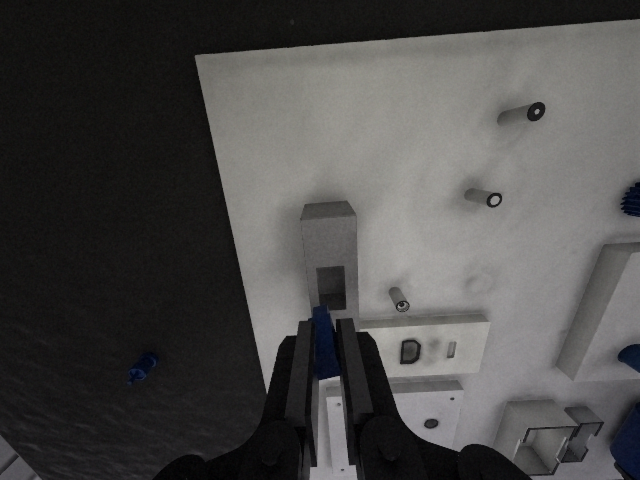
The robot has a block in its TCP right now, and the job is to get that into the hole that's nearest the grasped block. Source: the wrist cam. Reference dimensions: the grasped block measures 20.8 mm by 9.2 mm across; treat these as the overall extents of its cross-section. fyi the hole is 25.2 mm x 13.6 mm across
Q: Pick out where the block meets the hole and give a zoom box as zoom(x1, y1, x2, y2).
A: zoom(230, 210, 430, 410)
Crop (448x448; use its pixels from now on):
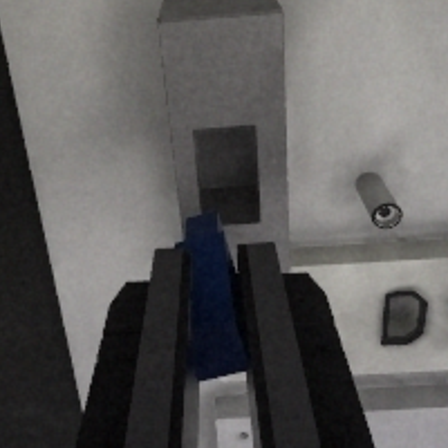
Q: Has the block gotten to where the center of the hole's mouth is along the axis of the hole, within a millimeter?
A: no
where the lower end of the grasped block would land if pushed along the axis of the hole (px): (212, 214)
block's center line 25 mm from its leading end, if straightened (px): (218, 363)
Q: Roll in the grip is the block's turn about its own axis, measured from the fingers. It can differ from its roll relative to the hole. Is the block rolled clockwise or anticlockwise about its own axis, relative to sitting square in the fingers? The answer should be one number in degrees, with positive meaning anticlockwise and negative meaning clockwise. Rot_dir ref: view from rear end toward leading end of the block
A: +12
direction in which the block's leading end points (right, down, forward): [0.01, -0.24, 0.97]
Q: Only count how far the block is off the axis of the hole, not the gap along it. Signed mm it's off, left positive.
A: 4 mm
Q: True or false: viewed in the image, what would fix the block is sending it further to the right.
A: True
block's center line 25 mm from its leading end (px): (216, 349)
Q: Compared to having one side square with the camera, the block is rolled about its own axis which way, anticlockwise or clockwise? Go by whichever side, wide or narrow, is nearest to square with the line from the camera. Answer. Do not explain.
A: anticlockwise
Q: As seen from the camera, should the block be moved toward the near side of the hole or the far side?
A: near
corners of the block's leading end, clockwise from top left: (186, 218), (217, 210), (240, 286), (210, 293)
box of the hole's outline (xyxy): [192, 124, 261, 227]
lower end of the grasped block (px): (214, 252)
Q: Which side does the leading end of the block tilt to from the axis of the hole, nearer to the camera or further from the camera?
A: further
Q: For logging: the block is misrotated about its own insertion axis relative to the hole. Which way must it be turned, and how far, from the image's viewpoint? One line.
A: clockwise 11 degrees
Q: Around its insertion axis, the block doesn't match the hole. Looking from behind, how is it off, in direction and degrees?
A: Counter-clockwise by 11°
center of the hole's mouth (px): (228, 178)
